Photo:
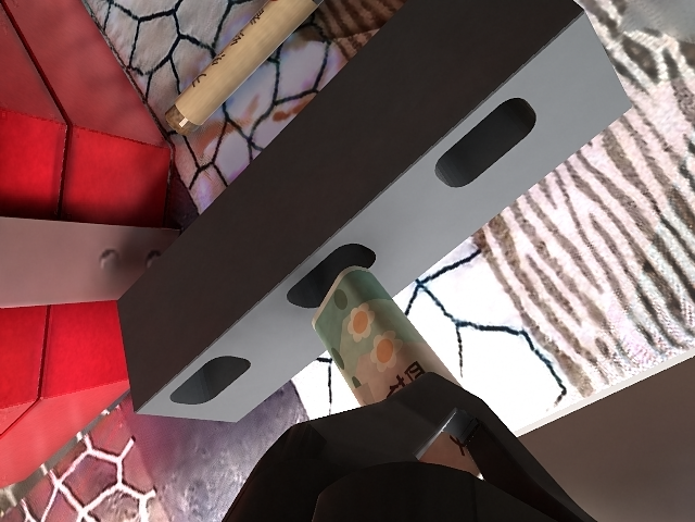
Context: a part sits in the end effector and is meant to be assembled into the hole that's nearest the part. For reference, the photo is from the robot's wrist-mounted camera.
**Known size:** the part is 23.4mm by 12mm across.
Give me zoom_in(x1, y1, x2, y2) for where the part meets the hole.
zoom_in(150, 102, 570, 522)
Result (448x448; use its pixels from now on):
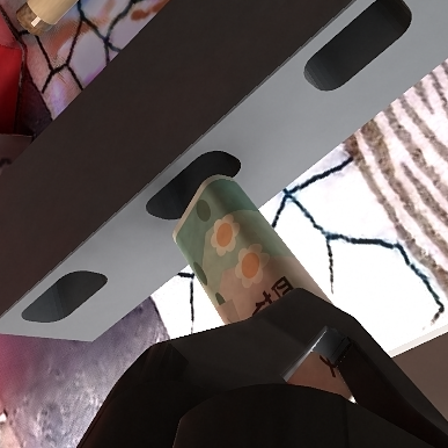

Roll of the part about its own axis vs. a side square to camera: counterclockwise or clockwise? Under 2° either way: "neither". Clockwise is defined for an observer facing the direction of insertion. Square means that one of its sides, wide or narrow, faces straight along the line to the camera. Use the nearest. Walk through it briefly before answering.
Across its leading end, its midline runs from [183, 242] to [224, 174]
Square to the camera, that would run from [167, 233] to [239, 184]
So it's rolled about 33° counterclockwise
So: counterclockwise

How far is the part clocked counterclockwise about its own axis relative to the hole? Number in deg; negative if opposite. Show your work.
Across its leading end, its midline runs from [183, 242] to [224, 174]
Matched to the hole, that would run from [177, 240] to [231, 176]
So it's rolled about 12° counterclockwise
So: 12

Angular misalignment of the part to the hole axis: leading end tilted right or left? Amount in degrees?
left, 8°

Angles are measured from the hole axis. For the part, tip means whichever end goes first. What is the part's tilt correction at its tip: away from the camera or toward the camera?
The tip needs 12° toward the camera.

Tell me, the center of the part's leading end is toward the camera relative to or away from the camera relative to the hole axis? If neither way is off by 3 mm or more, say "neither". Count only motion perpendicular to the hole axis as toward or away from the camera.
neither

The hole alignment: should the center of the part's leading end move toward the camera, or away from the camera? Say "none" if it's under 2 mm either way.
none
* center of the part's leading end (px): [203, 209]
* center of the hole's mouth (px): [193, 187]
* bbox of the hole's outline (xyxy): [146, 150, 240, 220]
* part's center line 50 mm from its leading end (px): [302, 352]
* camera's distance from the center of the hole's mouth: 16.9 cm
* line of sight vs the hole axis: 56°
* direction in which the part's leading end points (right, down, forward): [-0.43, -0.56, 0.71]

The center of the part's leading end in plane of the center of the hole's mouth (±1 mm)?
no
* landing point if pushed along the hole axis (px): [193, 187]
